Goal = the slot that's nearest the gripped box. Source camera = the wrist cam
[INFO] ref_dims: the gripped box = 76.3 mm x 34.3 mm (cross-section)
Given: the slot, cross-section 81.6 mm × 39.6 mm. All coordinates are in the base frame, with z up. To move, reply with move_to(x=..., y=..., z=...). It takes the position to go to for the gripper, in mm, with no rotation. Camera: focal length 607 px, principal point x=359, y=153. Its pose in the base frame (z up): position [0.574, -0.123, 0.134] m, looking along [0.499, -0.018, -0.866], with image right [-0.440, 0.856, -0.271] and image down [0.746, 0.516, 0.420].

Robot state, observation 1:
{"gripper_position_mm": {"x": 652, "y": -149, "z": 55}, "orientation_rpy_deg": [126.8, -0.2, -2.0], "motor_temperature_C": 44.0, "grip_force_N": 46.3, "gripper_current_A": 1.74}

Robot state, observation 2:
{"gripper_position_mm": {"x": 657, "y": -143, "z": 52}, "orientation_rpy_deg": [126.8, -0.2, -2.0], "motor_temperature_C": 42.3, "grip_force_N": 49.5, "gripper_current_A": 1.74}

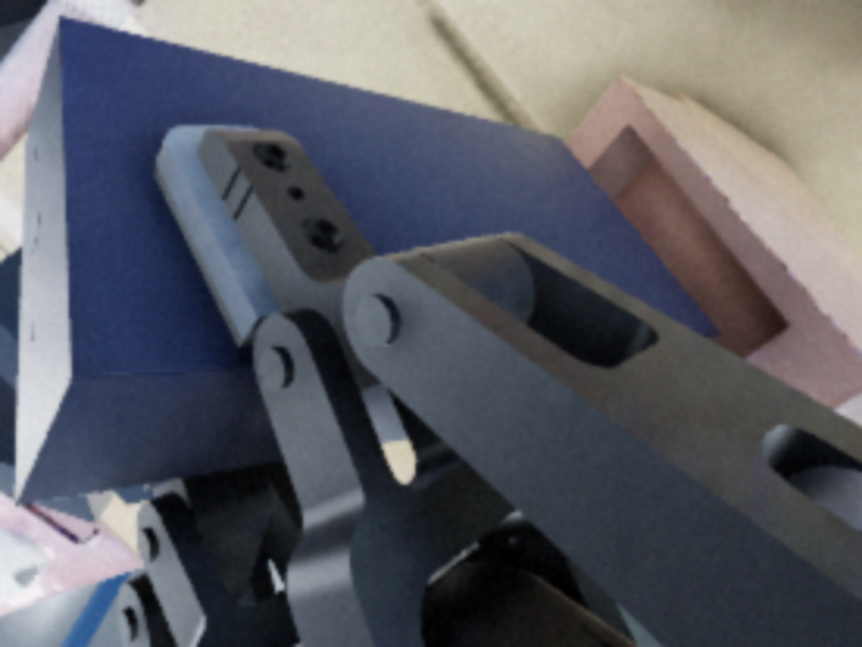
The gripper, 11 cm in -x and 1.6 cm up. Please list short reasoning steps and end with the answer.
Now at {"x": 657, "y": -143, "z": 52}
Move by {"x": -110, "y": 0, "z": 16}
x: 657 - 110 = 547
y: -143 + 0 = -143
z: 52 + 16 = 68
Answer: move_to(x=547, y=-143, z=68)

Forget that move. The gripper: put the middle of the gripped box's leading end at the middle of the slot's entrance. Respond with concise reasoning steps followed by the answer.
Now at {"x": 657, "y": -143, "z": 52}
Move by {"x": -11, "y": 11, "z": -1}
x: 657 - 11 = 646
y: -143 + 11 = -132
z: 52 - 1 = 51
Answer: move_to(x=646, y=-132, z=51)

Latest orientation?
[126.8, -0.2, -2.0]

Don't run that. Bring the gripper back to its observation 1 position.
move_to(x=652, y=-149, z=55)
